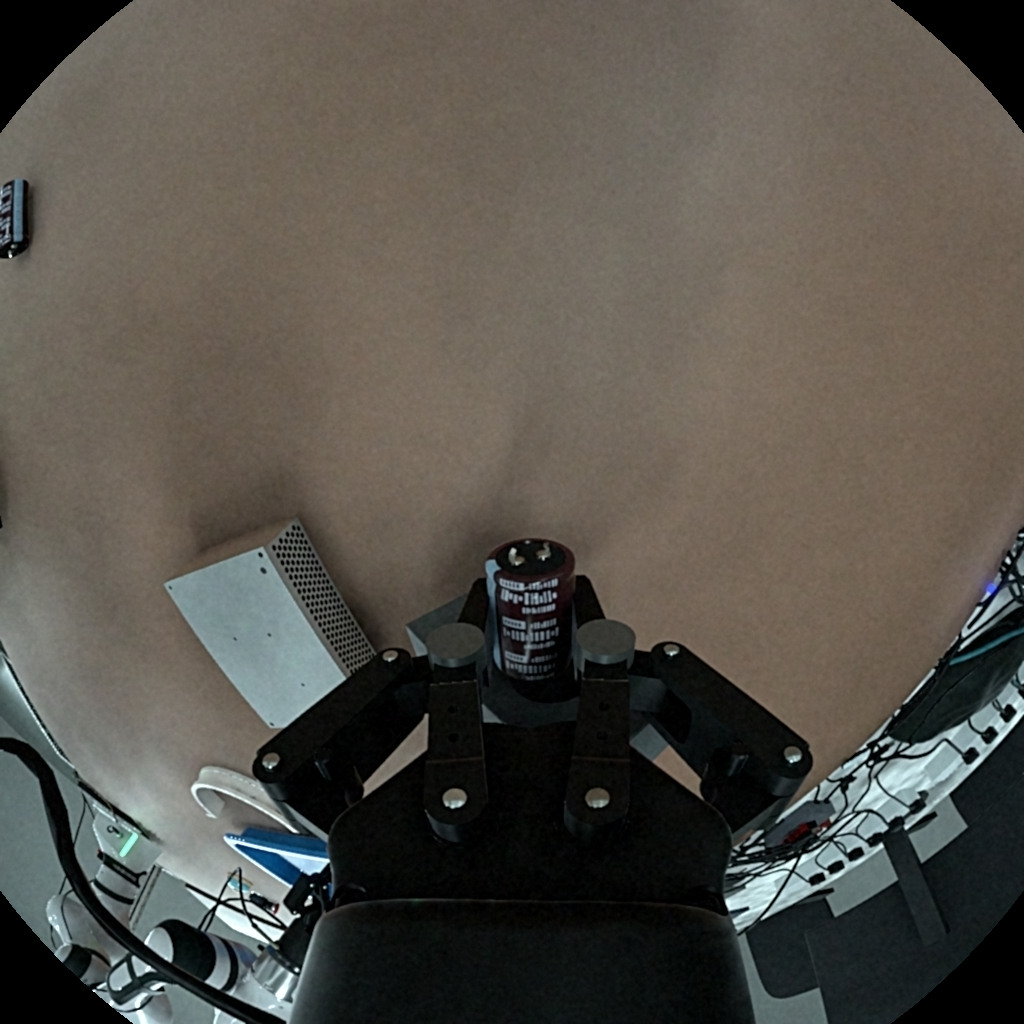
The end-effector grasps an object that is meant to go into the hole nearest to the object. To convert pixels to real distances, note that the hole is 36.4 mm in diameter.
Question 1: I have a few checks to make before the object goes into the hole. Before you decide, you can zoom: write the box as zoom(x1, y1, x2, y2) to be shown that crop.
zoom(400, 490, 680, 770)
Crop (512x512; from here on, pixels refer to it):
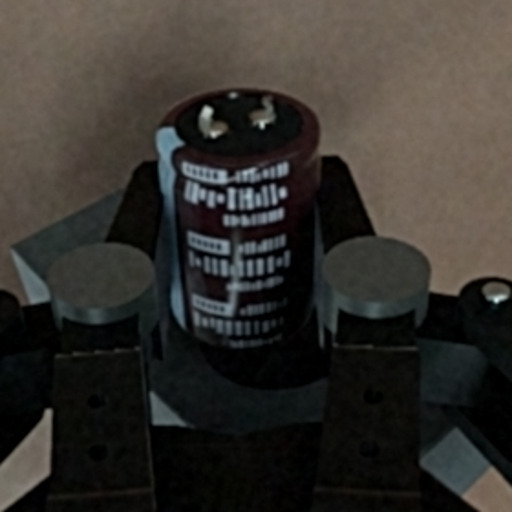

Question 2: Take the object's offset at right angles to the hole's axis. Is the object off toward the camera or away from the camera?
away from the camera

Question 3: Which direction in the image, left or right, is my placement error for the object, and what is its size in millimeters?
Left, 7.2 mm

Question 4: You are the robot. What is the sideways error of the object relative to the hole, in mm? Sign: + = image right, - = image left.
-7.2 mm

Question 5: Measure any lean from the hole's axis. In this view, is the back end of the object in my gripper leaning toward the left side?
No

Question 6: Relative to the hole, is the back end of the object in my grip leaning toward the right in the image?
Yes

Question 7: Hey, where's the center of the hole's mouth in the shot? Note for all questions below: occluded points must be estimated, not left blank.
(281, 328)

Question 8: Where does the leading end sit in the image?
(244, 302)

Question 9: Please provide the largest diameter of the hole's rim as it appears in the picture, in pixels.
165

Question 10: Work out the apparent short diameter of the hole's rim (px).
113

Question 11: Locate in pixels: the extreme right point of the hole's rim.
(362, 313)

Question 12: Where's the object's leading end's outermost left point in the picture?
(173, 307)

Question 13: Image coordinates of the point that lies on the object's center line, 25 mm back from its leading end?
(241, 212)

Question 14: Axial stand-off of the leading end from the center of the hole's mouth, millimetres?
4.8 mm
